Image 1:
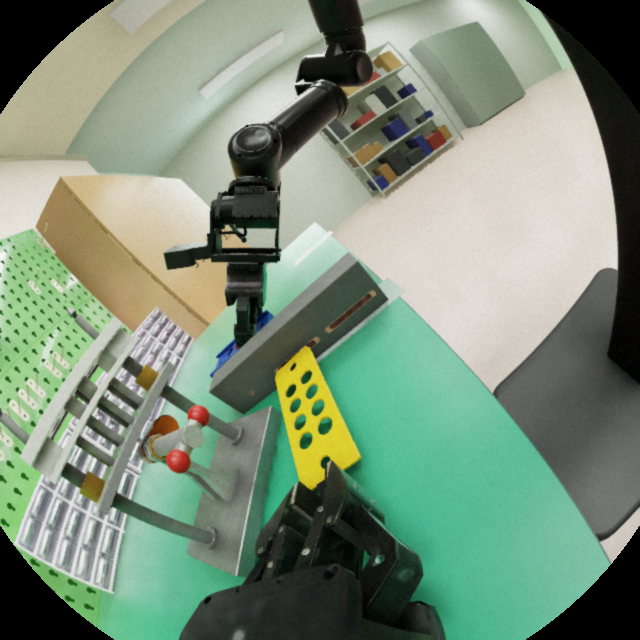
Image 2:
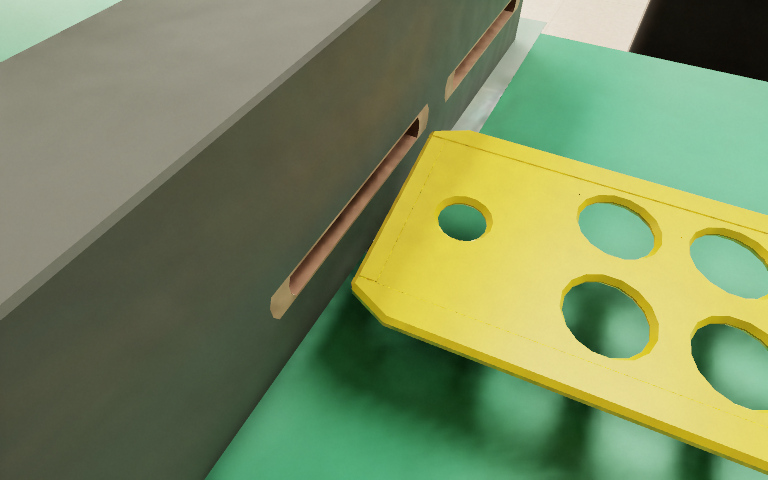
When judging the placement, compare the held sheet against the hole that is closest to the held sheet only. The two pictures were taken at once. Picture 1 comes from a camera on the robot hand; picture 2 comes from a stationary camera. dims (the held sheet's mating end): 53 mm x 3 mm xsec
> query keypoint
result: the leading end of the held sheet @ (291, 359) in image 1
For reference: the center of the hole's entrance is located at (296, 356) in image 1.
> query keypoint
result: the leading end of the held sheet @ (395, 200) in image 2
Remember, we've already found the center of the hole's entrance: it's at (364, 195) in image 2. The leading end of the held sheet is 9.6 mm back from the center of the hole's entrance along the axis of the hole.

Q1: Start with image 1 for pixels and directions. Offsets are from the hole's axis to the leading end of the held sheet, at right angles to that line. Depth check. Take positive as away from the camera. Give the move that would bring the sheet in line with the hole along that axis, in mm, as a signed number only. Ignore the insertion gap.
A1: +2.6
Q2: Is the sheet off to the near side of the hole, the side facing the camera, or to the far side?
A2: near
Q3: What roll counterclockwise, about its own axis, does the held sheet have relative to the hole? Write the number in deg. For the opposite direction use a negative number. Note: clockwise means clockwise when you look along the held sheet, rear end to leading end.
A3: 0
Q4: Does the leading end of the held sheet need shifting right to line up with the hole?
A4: yes
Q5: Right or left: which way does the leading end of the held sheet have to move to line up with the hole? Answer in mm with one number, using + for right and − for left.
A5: 6.5
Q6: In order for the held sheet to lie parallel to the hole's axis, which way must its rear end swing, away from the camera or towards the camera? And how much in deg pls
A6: away, 1°
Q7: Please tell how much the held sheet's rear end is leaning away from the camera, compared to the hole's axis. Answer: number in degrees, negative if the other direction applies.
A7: -1
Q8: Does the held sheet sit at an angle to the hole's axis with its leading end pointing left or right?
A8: left
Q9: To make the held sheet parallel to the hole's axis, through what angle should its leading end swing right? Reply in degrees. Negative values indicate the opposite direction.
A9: 7
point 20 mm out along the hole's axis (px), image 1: (297, 367)
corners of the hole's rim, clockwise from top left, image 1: (277, 368), (313, 339), (316, 342), (281, 371)
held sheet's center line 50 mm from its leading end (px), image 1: (300, 389)
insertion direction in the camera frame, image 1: [-0.14, -0.46, 0.88]
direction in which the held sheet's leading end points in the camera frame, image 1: [-0.27, -0.43, 0.86]
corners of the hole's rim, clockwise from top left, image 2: (419, 115), (418, 135), (293, 299), (287, 280)
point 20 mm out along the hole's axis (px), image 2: (447, 226)
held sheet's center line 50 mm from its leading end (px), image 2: (653, 284)
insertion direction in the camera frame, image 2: [-0.88, -0.36, 0.31]
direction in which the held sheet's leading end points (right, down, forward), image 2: [-0.93, -0.32, 0.20]
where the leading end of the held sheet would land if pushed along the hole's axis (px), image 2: (354, 184)
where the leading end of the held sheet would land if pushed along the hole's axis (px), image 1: (290, 354)
